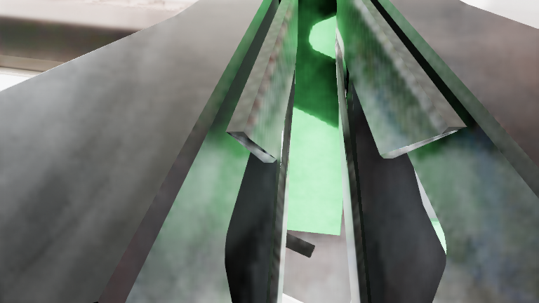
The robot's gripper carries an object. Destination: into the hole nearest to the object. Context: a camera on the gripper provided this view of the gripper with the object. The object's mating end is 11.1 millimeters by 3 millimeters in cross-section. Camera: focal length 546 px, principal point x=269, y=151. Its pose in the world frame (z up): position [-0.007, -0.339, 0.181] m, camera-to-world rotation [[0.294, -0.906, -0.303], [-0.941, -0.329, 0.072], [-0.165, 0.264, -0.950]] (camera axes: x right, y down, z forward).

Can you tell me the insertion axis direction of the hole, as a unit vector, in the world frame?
[-0.88, 0.00, -0.47]
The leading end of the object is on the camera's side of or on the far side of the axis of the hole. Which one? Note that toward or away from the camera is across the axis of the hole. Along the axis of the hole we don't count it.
Camera's side
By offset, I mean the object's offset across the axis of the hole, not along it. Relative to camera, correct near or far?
Far
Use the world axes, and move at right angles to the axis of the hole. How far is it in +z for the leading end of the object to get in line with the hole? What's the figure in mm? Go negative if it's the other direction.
-1.5
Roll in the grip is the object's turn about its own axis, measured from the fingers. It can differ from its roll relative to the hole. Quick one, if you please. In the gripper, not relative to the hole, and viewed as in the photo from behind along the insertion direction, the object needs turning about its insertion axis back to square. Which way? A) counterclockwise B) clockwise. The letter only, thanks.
A
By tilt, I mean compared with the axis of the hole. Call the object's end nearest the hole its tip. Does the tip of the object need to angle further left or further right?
Further left
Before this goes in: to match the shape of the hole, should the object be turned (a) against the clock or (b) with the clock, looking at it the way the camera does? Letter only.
b
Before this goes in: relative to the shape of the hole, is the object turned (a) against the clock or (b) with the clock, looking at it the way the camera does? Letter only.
a
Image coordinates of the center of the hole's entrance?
x=288, y=240
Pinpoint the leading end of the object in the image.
x=313, y=227
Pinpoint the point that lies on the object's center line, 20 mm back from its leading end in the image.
x=315, y=156
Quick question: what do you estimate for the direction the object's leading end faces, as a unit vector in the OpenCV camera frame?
[0.04, 0.73, 0.69]
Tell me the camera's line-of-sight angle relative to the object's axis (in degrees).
39
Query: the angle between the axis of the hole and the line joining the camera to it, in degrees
36
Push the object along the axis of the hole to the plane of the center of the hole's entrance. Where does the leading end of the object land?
x=303, y=253
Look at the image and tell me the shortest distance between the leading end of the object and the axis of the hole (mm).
4.2
